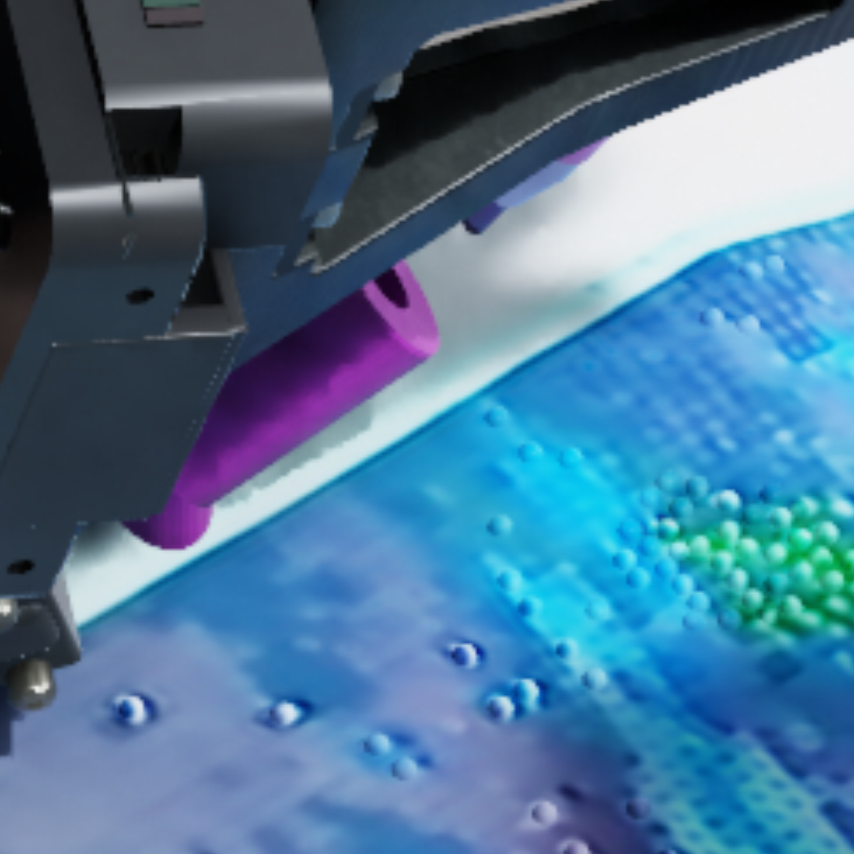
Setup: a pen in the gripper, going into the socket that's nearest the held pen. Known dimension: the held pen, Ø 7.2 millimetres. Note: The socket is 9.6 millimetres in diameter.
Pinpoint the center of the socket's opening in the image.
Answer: [379, 268]
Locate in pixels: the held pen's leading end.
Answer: [471, 225]
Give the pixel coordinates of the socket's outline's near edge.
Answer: [368, 275]
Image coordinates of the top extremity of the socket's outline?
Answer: [352, 228]
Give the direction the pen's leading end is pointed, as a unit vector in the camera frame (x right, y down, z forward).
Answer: [-0.53, 0.53, 0.65]
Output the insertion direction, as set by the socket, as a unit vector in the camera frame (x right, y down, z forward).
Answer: [-0.81, 0.54, 0.22]
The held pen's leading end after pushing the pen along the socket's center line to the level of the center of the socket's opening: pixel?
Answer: [367, 296]
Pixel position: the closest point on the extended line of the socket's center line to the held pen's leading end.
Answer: [482, 199]
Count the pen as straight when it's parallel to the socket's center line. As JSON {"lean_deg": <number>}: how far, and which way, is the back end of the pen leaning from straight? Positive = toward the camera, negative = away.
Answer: {"lean_deg": 29}
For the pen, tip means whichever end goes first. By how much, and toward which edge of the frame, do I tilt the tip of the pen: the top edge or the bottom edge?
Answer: 9° toward the top edge
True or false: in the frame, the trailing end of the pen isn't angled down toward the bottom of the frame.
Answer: True
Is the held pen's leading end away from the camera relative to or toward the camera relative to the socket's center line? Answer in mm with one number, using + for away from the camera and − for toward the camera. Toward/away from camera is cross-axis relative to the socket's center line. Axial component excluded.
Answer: -9
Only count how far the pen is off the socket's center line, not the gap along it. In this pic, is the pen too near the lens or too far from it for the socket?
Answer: Too near
